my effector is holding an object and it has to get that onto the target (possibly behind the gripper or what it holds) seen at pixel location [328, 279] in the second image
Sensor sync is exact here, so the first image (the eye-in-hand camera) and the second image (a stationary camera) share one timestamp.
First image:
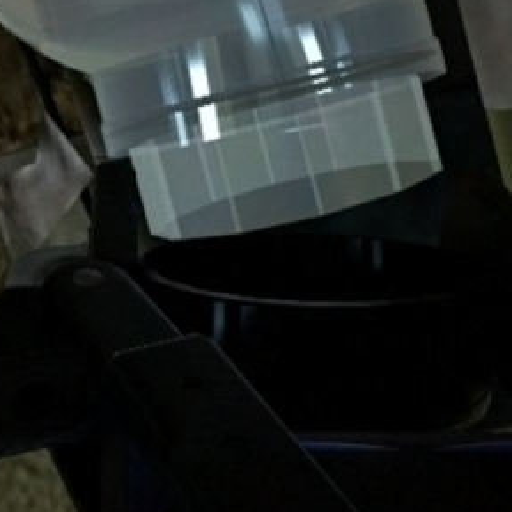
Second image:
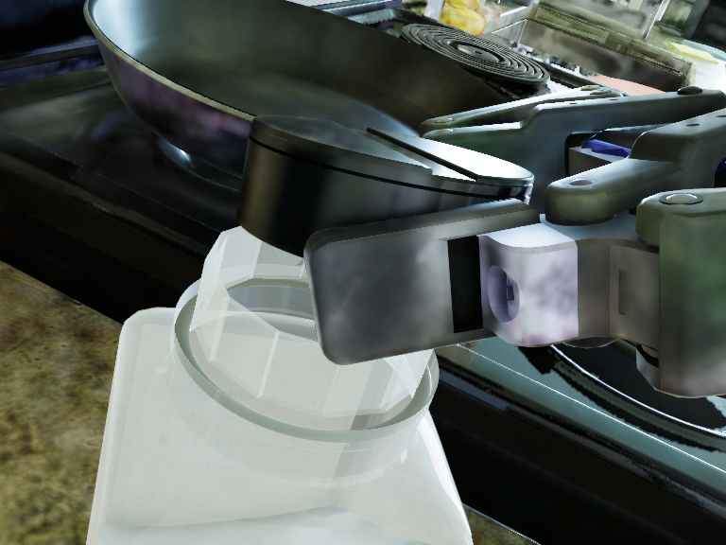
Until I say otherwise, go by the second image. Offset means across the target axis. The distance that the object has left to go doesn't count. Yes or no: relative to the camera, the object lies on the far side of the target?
Yes
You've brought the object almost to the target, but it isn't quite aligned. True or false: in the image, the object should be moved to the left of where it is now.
True
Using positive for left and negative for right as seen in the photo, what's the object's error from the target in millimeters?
-6 mm
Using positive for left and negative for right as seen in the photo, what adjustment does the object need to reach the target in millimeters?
+6 mm
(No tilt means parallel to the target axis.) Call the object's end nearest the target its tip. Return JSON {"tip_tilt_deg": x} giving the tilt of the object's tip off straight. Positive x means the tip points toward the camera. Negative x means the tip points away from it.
{"tip_tilt_deg": 13}
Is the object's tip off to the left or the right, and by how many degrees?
The right, 6°
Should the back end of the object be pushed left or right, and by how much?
Right, 6°
